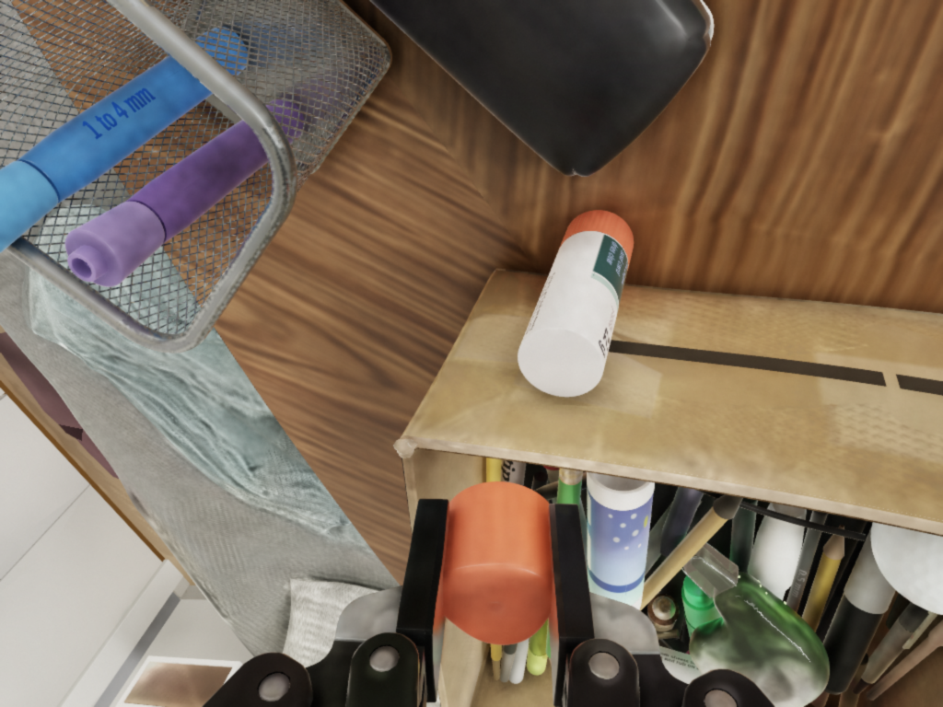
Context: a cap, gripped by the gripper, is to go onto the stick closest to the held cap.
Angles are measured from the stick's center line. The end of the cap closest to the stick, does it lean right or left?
It leans left.

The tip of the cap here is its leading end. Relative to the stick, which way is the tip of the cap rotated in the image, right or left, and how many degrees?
Left, 11.0 degrees

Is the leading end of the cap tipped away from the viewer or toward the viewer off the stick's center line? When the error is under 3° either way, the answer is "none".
away

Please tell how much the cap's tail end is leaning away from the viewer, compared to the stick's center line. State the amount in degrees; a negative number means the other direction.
-8.4

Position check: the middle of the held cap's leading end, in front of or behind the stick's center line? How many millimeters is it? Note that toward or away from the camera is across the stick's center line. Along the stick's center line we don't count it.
7 mm behind
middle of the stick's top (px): (559, 363)
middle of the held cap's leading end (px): (500, 523)
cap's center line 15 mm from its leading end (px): (497, 571)
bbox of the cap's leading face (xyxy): [443, 480, 557, 562]
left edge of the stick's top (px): (517, 350)
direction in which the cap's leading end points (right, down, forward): [0.08, -0.53, 0.85]
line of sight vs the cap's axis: 45.8°
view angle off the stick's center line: 39.4°
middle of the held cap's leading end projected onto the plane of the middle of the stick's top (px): (548, 378)
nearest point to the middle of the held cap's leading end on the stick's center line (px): (512, 509)
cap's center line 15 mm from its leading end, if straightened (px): (483, 574)
